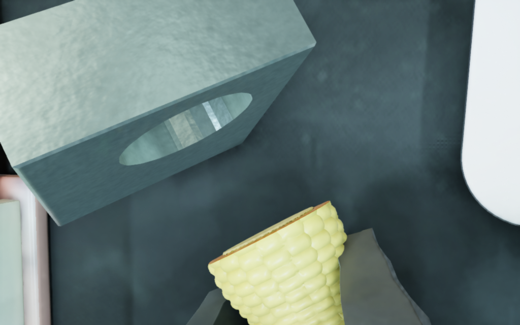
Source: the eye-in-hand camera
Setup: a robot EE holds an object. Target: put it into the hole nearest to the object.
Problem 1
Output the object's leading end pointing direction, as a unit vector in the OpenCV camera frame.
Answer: [-0.46, -0.88, 0.09]
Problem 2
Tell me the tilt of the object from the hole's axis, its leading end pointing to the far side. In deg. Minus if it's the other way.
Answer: -1
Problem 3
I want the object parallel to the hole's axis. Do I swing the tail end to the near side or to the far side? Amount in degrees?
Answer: 1° to the near side
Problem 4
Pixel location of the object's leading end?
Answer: (267, 229)
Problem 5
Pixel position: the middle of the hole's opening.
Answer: (187, 130)
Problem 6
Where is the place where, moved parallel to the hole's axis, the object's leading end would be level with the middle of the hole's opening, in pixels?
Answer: (210, 120)
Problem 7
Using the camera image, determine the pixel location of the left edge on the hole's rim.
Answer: (121, 164)
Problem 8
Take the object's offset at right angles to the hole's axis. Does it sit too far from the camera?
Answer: Yes.
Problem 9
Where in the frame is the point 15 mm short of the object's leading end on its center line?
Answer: (292, 278)
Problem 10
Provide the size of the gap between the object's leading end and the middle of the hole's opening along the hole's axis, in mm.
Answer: 34.6
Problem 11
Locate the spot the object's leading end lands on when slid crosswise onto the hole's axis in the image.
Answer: (244, 241)
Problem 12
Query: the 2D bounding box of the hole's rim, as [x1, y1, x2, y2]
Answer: [119, 92, 252, 165]
